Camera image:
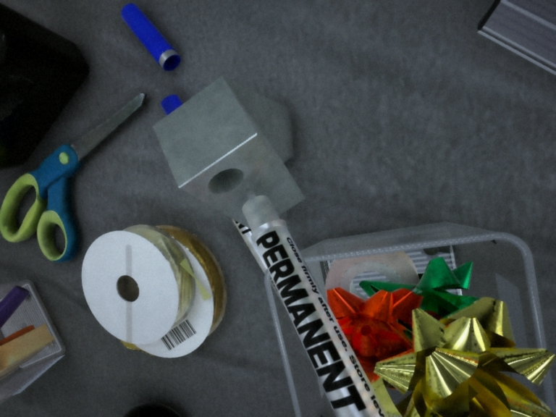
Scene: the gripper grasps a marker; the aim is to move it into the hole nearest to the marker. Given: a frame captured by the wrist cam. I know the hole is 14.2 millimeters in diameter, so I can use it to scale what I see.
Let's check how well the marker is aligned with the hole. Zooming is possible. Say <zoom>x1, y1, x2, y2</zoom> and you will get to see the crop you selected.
<zoom>170, 140, 310, 280</zoom>
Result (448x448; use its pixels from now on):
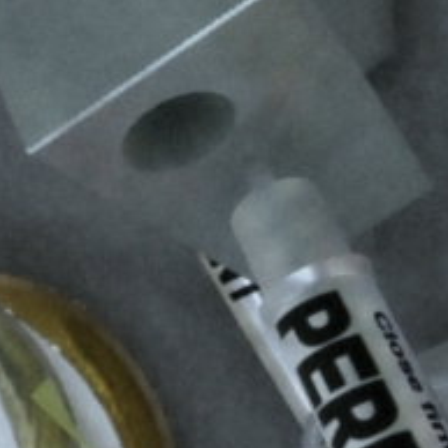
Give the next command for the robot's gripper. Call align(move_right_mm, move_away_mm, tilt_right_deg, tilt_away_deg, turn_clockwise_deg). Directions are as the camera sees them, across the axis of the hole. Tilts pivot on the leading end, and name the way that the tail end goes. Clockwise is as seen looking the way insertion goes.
align(-6.0, -9.1, 2, 5, 0)
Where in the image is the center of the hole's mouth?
[180, 133]
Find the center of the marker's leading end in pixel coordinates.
[249, 157]
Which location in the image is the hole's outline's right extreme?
[234, 105]
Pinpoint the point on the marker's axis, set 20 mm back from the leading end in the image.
[313, 285]
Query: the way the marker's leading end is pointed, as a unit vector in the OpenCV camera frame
[-0.41, -0.76, 0.49]
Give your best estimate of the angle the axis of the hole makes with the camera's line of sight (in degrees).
57
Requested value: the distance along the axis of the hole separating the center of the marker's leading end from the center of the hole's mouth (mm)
1.9
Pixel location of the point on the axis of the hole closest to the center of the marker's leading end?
[186, 145]
